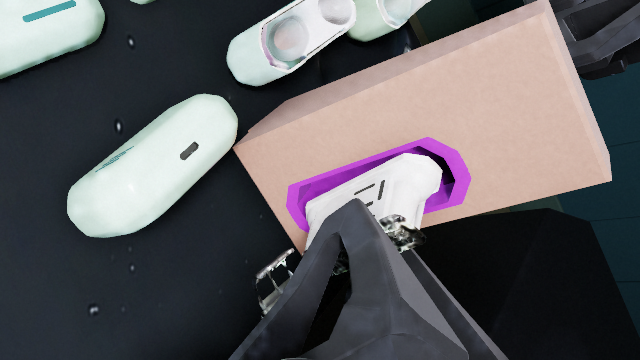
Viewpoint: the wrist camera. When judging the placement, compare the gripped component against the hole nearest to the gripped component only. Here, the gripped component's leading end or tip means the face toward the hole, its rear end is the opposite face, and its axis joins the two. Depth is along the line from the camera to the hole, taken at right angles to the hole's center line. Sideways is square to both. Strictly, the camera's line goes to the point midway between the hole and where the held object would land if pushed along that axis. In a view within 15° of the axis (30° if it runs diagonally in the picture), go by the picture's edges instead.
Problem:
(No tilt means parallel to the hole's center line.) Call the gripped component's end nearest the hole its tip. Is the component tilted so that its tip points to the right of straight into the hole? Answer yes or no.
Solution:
no

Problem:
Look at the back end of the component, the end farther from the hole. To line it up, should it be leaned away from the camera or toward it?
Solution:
Toward it

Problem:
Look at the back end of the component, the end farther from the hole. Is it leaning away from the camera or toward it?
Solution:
Away

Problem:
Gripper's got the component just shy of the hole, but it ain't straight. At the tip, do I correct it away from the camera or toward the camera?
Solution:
Away

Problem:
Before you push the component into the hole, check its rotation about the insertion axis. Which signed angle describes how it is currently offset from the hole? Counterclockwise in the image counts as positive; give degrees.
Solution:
+10°

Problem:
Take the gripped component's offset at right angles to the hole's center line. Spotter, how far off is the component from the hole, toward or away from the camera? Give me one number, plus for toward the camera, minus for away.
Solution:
+3.2 mm

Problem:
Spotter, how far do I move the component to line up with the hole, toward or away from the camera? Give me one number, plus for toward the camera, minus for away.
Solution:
-3.2 mm
